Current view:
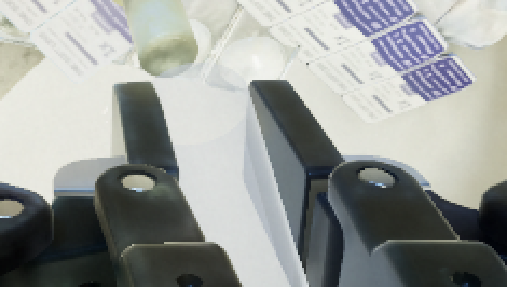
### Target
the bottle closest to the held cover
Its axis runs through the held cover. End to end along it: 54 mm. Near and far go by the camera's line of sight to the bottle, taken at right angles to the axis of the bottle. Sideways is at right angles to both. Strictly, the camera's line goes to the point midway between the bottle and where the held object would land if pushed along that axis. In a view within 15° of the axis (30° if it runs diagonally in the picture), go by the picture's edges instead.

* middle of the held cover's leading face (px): [193, 105]
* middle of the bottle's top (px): [169, 57]
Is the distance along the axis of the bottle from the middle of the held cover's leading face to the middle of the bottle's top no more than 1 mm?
no
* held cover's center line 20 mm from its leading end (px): [212, 183]
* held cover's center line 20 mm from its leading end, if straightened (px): [218, 182]
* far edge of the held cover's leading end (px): [205, 142]
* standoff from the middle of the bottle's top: 12.9 mm
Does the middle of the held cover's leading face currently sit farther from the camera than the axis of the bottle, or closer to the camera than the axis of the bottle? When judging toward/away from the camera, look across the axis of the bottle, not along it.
farther
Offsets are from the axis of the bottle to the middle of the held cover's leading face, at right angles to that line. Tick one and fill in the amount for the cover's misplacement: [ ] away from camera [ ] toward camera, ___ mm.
Away from camera, 1.9 mm
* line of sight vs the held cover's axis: 44°
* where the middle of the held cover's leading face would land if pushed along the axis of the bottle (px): [179, 62]
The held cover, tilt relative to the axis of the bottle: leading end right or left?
right
